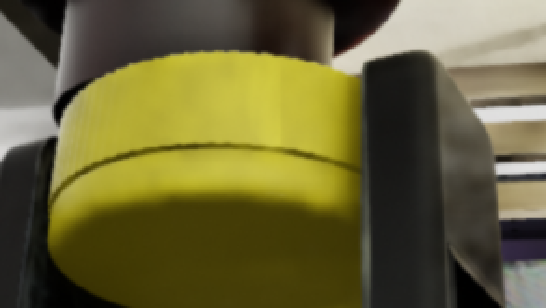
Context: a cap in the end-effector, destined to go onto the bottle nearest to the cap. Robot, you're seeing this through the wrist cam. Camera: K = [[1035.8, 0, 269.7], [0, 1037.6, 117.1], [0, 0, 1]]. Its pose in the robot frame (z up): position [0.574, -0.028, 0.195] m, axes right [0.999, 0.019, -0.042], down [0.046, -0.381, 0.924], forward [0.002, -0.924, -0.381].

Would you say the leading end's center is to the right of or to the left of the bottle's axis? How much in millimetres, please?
right, 6 mm
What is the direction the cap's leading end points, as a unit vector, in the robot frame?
[0.00, -0.12, -0.99]
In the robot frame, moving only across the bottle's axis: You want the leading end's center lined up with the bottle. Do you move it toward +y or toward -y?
-y
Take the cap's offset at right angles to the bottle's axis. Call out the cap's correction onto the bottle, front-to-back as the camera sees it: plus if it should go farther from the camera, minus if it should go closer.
+3 mm
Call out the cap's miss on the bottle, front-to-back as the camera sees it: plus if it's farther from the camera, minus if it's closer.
-3 mm
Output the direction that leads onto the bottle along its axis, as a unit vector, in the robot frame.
[0.00, 0.00, -1.00]
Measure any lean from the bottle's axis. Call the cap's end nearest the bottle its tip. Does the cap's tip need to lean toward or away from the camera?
It needs to lean toward the camera.
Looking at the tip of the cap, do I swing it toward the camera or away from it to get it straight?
Toward
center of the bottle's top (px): (192,127)
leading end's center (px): (240,148)
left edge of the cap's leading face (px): (61,135)
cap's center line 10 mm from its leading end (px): (236,230)
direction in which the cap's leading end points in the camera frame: [0.04, -0.87, 0.49]
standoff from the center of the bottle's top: 3 mm
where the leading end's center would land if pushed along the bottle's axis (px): (242,120)
